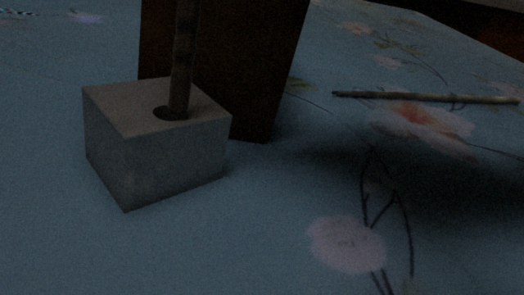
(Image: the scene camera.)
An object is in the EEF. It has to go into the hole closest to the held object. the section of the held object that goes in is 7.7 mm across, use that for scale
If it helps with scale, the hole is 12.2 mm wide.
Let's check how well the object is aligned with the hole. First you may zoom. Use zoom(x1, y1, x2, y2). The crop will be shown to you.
zoom(120, 70, 220, 170)
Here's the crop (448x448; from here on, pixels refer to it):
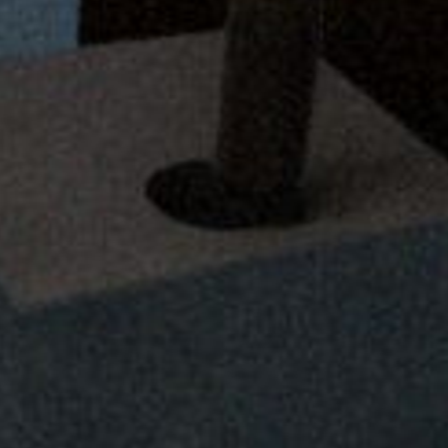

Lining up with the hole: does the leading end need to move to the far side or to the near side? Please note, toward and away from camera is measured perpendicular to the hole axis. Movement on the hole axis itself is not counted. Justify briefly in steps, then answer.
Leading end at (257, 184), hole at (218, 194)
Gap along the axis ≈ 2.4 mm
Pushed straight in, it lands at (254, 208)
Its miss has a component of 10.6 px to the near side
Scale that way ≈ 5.78 px/mm
Offset = 10.6 / 5.78 = 1.8 mm
=> far side

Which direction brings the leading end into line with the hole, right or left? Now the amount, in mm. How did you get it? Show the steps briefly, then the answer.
Leading end at (257, 184), hole at (218, 194)
Gap along the axis ≈ 2.4 mm
Pushed straight in, it lands at (254, 208)
Its miss has a component of 37.4 px right
Scale that way ≈ 11.87 px/mm
Offset = 37.4 / 11.87 = 3.2 mm
=> left, 3.2 mm
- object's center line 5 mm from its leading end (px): (262, 133)
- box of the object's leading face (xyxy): [210, 161, 303, 208]
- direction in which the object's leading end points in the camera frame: [-0.22, 0.81, 0.54]
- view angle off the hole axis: 60°
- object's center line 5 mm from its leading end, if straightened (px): (262, 132)
